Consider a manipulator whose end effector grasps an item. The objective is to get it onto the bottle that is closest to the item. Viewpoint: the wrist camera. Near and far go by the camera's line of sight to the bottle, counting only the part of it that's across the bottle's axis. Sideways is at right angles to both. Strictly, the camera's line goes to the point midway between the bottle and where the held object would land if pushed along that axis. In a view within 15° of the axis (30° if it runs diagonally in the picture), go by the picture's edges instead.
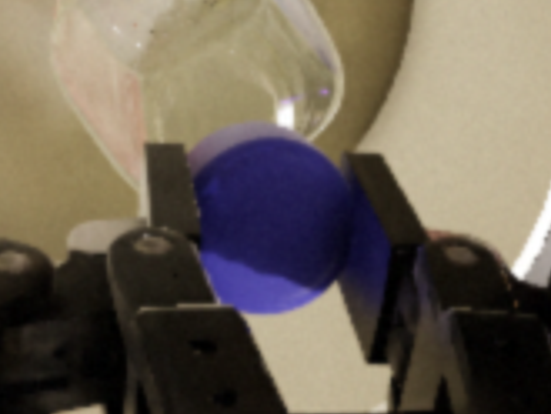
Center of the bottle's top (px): (226, 142)
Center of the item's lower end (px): (252, 205)
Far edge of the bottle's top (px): (247, 198)
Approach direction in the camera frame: [-0.02, -0.35, 0.94]
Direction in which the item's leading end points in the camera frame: [-0.02, -0.15, 0.99]
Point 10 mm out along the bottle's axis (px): (233, 162)
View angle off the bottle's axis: 23°
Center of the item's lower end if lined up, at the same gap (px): (237, 171)
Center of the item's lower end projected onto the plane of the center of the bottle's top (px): (241, 174)

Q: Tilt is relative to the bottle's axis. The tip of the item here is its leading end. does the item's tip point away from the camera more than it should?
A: yes

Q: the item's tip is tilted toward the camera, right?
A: no

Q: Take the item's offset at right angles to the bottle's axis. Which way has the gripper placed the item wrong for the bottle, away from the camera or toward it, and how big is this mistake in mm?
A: Away from the camera, 7.5 mm.

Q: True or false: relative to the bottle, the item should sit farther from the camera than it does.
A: False
